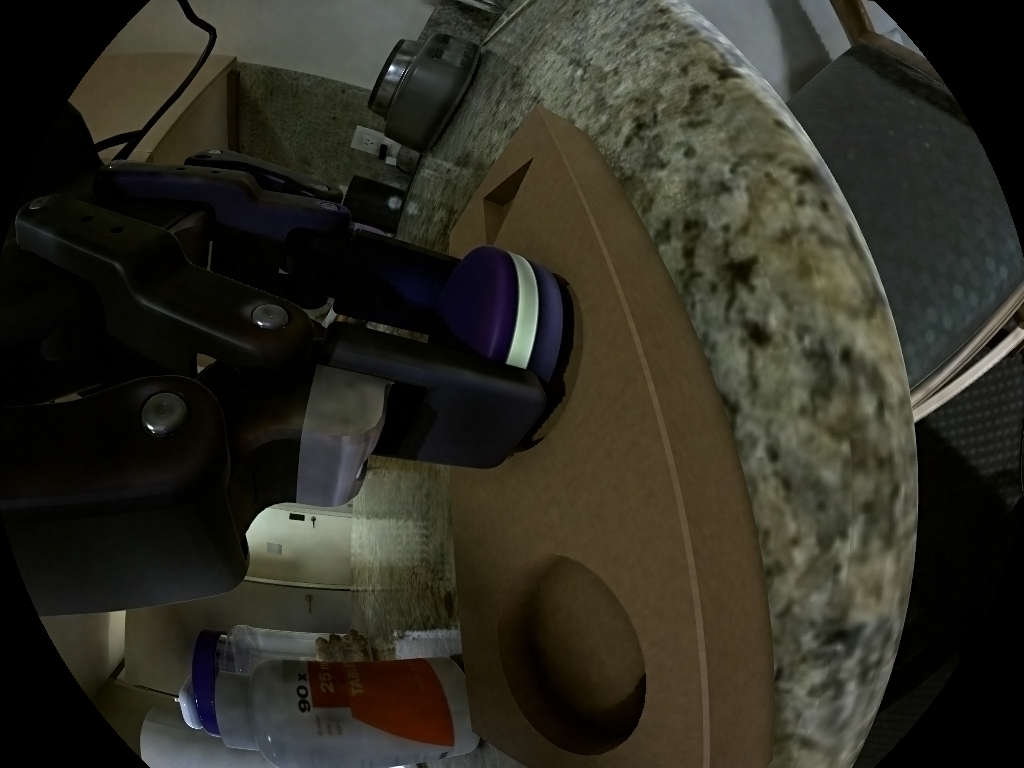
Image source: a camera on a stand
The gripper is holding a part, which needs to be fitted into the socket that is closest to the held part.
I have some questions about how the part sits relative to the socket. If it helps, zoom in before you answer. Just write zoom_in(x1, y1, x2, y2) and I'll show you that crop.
zoom_in(400, 140, 740, 480)
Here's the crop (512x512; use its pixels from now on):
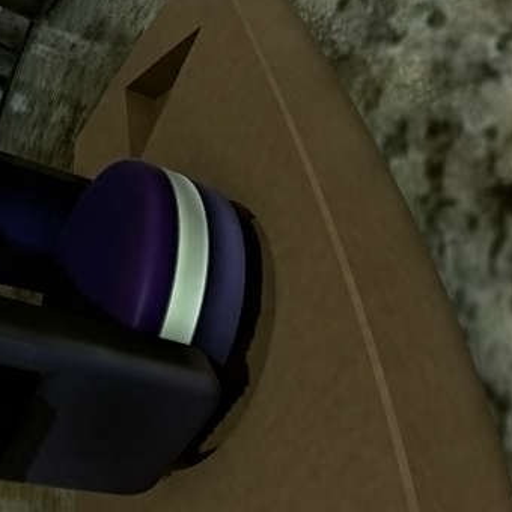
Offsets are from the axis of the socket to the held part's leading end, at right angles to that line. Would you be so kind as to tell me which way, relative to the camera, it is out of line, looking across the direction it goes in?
Away from the camera
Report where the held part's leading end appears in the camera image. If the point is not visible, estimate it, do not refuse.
(165, 309)
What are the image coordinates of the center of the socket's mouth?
(181, 331)
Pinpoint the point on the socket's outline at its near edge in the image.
(267, 356)
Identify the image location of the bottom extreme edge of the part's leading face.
(133, 433)
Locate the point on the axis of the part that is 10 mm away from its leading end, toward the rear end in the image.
(106, 294)
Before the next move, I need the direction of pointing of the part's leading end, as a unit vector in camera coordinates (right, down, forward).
[0.85, 0.18, 0.50]
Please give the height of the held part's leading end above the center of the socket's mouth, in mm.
0.6
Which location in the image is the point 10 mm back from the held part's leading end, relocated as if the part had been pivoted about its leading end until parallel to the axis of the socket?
(107, 293)
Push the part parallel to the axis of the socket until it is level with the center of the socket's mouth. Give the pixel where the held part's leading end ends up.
(168, 310)
